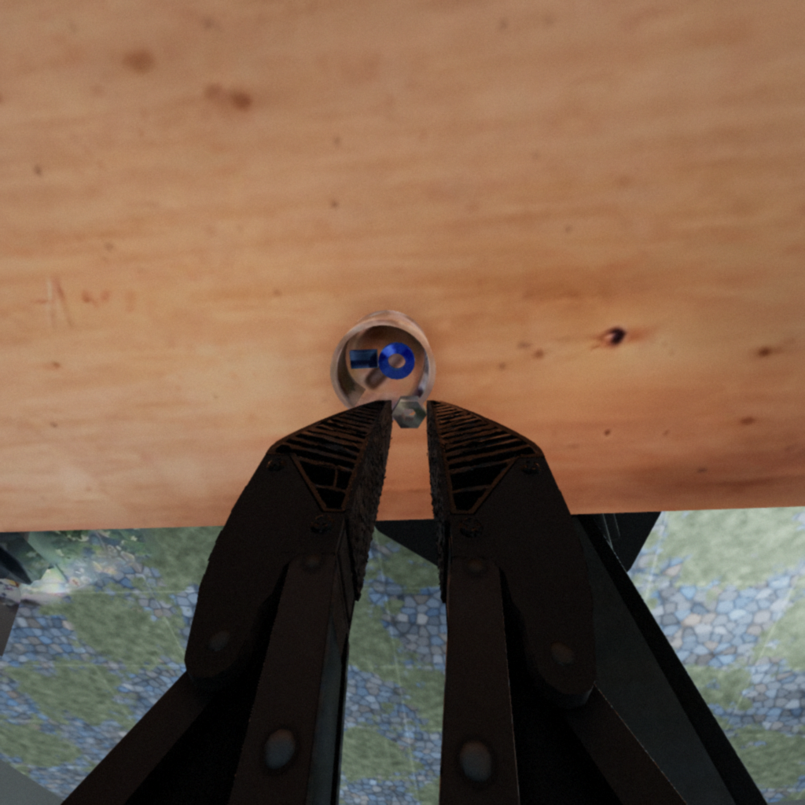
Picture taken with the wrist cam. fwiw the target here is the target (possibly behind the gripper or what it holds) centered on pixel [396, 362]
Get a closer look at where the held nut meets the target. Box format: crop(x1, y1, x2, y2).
crop(330, 330, 480, 480)
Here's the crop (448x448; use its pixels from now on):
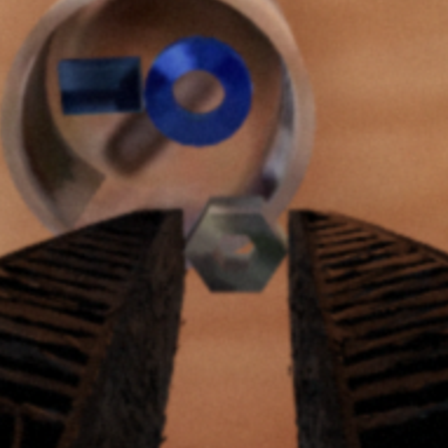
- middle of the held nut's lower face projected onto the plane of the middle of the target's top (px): [243, 166]
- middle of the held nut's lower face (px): [236, 235]
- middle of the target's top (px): [197, 96]
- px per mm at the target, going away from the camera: 6.5
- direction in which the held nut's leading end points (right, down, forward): [0.05, -0.44, 0.90]
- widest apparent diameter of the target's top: 109 px
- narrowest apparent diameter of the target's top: 103 px
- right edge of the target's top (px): [251, 105]
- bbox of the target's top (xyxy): [143, 43, 251, 146]

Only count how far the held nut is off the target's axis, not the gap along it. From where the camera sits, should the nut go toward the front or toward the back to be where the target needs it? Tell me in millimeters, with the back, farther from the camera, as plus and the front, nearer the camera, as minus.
-10 mm

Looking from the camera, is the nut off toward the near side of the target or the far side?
Far side
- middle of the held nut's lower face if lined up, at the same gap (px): [182, 155]
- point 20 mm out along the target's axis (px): [186, 142]
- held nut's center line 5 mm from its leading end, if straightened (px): [235, 252]
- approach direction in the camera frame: [0.06, -0.40, 0.91]
